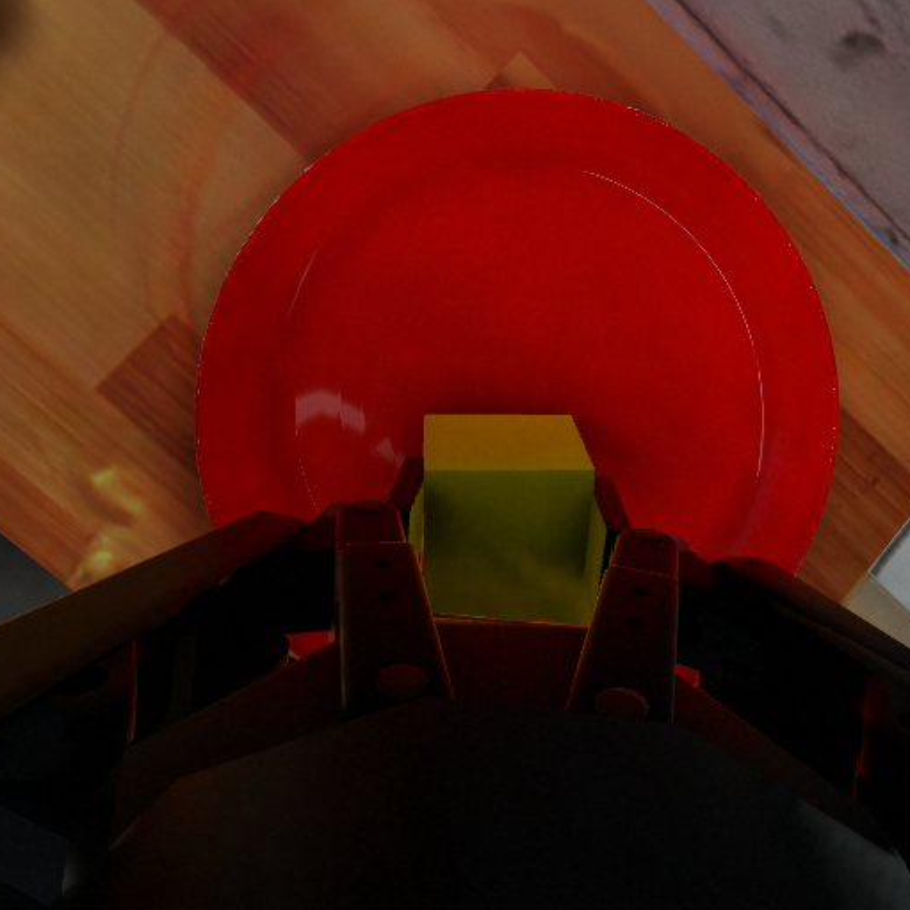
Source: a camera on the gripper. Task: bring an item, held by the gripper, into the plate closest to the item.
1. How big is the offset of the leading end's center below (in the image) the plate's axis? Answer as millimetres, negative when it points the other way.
20.5
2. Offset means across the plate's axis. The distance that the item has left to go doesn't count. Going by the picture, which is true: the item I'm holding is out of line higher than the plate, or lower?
lower
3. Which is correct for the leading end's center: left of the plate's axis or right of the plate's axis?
left
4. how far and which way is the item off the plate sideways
12.2 mm left
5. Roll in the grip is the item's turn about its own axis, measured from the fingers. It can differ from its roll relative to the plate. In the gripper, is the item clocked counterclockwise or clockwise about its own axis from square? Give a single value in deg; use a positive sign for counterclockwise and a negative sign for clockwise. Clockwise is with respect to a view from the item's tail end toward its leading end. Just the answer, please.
4
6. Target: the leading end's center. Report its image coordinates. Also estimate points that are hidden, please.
x=497, y=486
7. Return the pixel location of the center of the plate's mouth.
x=539, y=409
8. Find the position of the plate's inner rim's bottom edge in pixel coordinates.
x=539, y=732
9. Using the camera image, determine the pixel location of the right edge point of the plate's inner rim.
x=833, y=406
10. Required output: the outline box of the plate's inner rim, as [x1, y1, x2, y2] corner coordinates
[202, 94, 833, 730]
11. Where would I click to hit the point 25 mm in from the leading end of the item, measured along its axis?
x=509, y=512
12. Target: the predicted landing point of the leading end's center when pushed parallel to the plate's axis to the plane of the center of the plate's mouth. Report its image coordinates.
x=496, y=484
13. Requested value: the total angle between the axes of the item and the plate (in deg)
3°
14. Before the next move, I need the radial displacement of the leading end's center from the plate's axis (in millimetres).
23.9 mm
